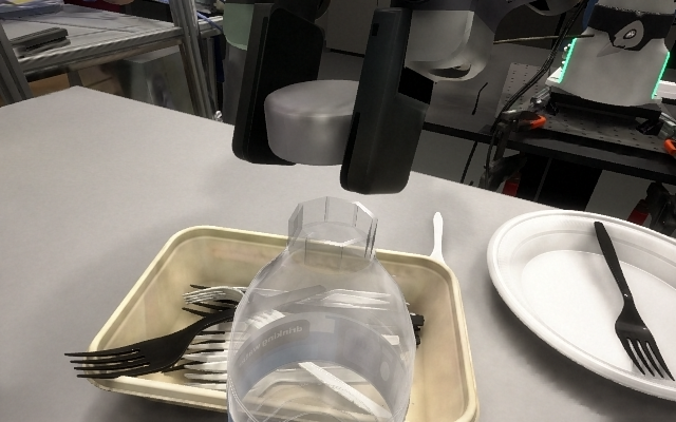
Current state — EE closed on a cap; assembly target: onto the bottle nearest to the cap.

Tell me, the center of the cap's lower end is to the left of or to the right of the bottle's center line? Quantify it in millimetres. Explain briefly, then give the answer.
Lower end at x=328, y=142, bottle at x=334, y=219
Gap along the axis ≈ 20.4 mm
Pushed straight on, it lands at x=323, y=210
Its miss has a component of 11.8 px to the left
Scale that way ≈ 3.68 px/mm
Offset = 11.8 / 3.68 = 3.2 mm
Answer: 3.2 mm left
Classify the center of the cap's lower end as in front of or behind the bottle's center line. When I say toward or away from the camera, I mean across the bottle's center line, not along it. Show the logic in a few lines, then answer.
Lower end at x=328, y=142, bottle at x=334, y=219
Gap along the axis ≈ 20.4 mm
Pushed straight on, it lands at x=323, y=210
Its miss has a component of 7.5 px away from the viewer
Scale that way ≈ 1.99 px/mm
Offset = 7.5 / 1.99 = 3.8 mm
Answer: Behind
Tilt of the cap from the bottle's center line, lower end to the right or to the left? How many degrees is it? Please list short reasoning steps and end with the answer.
Lower end at x=328, y=142
10 mm back along its center line: x=326, y=103
If it were straight, that would be at x=331, y=103
The difference has a component of 4.7 px to the left
At about 4.18 px/mm, that's 4.7 / 4.18 = 1.1 mm
Its top leans asin(1.1 / 10) = 6° that way, so its lower end points to the right
Answer: 6° right
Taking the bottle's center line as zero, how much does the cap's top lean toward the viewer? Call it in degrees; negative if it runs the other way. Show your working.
If it were straight, the cap would be seen about 66° from end-on
It's seen about 68° from end-on
Its top leans 68 - 66 = 2° away from the viewer, so its lower end points toward the viewer
Answer: -2
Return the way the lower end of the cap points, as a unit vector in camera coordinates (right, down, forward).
[0.03, 0.86, 0.52]
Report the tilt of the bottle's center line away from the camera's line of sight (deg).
57
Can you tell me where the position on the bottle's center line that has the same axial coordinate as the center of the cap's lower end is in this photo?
x=340, y=149
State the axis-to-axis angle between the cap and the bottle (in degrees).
7
